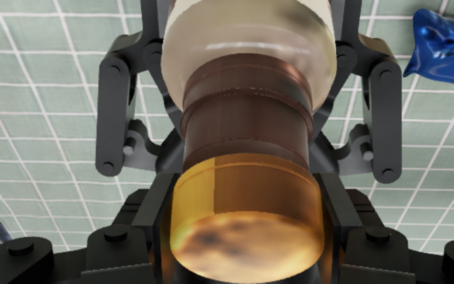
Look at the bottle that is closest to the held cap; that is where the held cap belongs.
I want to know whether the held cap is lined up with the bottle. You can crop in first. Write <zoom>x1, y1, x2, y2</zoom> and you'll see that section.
<zoom>120, 34, 370, 284</zoom>
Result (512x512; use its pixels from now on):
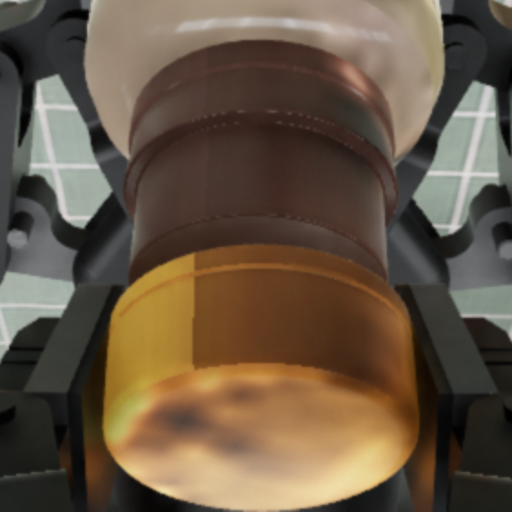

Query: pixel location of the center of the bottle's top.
x=257, y=292

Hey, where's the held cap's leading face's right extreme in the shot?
x=409, y=336

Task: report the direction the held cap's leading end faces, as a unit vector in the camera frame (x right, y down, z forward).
[0.02, -0.77, 0.63]

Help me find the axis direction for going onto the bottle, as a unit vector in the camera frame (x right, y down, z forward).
[0.03, -0.80, 0.60]

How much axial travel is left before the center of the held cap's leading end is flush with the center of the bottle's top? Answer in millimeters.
4.7 mm

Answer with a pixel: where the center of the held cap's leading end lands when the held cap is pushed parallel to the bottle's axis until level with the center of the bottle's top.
x=259, y=305

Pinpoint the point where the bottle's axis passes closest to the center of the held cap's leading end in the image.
x=256, y=323

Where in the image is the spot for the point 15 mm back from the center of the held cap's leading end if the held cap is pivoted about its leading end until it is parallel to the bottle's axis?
x=258, y=440

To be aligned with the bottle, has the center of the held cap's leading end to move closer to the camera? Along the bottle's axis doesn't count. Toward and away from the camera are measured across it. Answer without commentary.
Yes

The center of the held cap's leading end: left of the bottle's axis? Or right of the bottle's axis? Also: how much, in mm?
Right, 0.4 mm

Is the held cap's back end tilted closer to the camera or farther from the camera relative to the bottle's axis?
Closer

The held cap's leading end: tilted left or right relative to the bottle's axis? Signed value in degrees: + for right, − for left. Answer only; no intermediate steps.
-1

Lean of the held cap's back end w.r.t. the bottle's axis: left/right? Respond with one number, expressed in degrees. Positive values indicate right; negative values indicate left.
1
